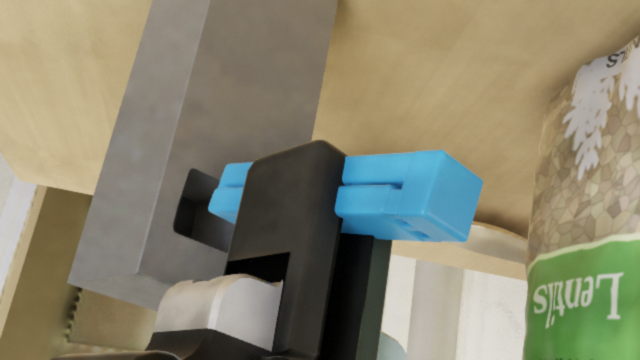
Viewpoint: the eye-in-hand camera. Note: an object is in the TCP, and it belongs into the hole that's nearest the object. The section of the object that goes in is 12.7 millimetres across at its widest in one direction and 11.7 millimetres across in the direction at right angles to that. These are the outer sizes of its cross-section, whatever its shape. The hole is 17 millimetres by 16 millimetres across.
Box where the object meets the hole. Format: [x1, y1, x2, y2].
[110, 70, 400, 360]
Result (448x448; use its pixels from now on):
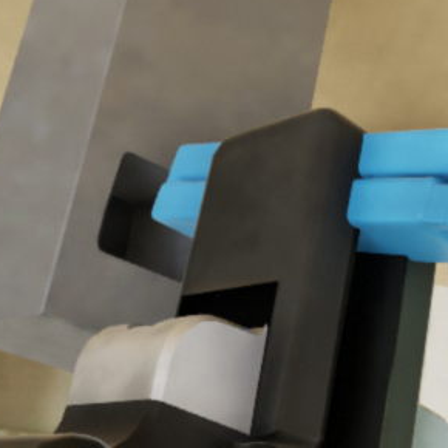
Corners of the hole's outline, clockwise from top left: (120, 147), (208, 188), (187, 285), (94, 248)

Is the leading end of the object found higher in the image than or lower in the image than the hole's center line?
Higher

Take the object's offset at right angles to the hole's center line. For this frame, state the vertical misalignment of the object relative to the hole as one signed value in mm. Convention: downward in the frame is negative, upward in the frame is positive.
+1.6 mm

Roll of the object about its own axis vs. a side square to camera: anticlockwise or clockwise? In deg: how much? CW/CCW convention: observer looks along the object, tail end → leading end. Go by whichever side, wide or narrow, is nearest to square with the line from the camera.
22° clockwise

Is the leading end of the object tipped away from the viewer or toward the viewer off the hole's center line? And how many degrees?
5° away

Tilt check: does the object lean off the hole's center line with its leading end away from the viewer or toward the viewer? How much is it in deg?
5° away
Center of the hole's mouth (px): (154, 217)
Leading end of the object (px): (193, 196)
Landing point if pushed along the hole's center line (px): (140, 209)

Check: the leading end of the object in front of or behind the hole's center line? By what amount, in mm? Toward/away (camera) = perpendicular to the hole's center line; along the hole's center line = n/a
2.2 mm in front

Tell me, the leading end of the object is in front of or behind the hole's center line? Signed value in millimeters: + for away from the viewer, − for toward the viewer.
-2.2

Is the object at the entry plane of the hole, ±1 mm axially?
No
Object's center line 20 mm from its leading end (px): (283, 199)
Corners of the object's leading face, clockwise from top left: (173, 141), (239, 178), (212, 251), (144, 216)
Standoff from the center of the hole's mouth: 12.9 mm
